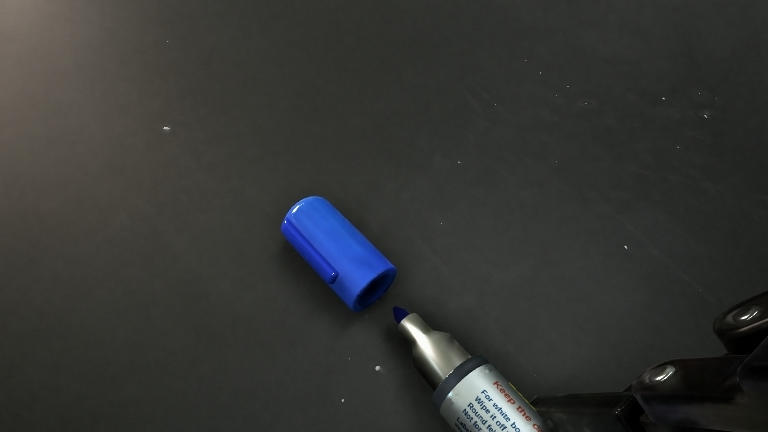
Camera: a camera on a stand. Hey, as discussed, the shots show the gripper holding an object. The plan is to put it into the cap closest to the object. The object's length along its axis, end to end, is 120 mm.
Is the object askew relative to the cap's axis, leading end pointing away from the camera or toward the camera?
Away
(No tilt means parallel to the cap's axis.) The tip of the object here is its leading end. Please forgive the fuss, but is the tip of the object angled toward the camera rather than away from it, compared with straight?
No
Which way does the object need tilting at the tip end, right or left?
Left
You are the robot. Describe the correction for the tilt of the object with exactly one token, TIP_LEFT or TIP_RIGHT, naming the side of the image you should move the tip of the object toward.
TIP_LEFT
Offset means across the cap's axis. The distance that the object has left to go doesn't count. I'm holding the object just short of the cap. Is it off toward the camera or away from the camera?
It's off away from the camera.
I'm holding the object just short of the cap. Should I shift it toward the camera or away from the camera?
I should shift it toward the camera.
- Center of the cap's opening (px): (375, 290)
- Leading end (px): (394, 307)
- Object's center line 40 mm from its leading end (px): (493, 419)
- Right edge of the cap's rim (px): (391, 274)
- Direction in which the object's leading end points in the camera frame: [-0.59, -0.57, 0.57]
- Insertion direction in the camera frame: [-0.67, -0.63, 0.40]
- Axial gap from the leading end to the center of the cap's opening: 7 mm
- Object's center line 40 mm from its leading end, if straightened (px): (499, 416)
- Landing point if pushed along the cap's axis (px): (377, 290)
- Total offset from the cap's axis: 2 mm
